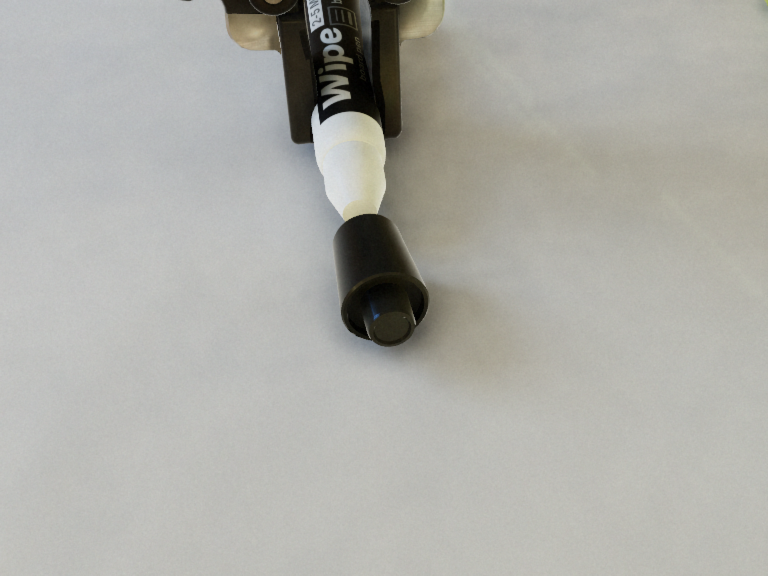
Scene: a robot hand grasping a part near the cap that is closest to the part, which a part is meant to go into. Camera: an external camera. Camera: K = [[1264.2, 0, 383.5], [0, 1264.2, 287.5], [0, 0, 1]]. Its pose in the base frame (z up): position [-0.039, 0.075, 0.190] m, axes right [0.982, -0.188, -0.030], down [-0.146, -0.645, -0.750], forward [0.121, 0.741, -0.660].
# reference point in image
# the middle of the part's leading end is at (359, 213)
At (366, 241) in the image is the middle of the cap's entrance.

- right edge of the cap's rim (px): (397, 231)
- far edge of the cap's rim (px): (373, 265)
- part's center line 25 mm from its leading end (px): (350, 149)
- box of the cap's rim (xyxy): [333, 214, 398, 266]
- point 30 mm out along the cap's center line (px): (344, 166)
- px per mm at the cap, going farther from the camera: 3.5
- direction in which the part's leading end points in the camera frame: [0.11, 0.67, -0.73]
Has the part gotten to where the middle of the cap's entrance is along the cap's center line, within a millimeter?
no
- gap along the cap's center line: 10.4 mm
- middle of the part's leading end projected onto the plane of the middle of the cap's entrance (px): (367, 240)
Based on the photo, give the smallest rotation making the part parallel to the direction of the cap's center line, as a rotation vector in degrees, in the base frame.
[-2, 0, 5]
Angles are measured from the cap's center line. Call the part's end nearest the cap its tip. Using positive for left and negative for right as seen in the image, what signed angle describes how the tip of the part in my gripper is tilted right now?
5°
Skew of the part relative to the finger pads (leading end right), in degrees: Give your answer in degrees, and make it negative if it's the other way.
0
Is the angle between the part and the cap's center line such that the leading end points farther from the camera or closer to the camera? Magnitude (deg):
1° farther
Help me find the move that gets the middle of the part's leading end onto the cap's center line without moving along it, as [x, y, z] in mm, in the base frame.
[-0.4, 0.0, 0.0]
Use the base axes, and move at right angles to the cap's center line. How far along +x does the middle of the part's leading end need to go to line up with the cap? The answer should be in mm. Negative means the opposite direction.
-0.4
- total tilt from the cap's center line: 5°
